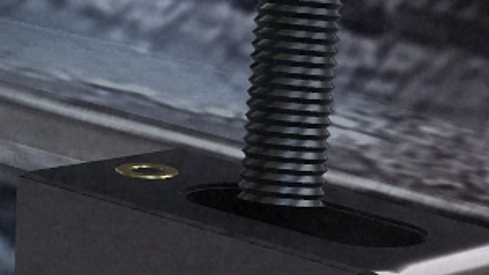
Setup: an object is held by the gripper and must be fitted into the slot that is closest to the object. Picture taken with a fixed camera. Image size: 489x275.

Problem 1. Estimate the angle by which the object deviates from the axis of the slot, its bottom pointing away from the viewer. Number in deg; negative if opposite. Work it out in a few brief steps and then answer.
If it were straight, the object would be seen about 77° from end-on
It's seen about 85° from end-on
Its back end leans 85 - 77 = 8° away from the viewer, so its bottom points toward the viewer
Answer: -8

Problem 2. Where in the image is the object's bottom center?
(280, 201)

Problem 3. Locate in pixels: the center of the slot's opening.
(300, 213)

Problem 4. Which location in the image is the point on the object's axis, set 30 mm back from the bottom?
(297, 24)

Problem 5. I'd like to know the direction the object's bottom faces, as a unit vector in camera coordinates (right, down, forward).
[-0.10, 0.99, 0.12]

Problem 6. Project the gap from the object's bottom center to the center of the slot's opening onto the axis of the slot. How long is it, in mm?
2.0 mm

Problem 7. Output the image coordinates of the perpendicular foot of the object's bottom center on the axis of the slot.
(301, 202)

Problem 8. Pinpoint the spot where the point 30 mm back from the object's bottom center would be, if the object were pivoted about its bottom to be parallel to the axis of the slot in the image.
(291, 25)

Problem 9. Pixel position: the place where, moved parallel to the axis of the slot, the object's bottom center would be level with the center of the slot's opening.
(280, 212)
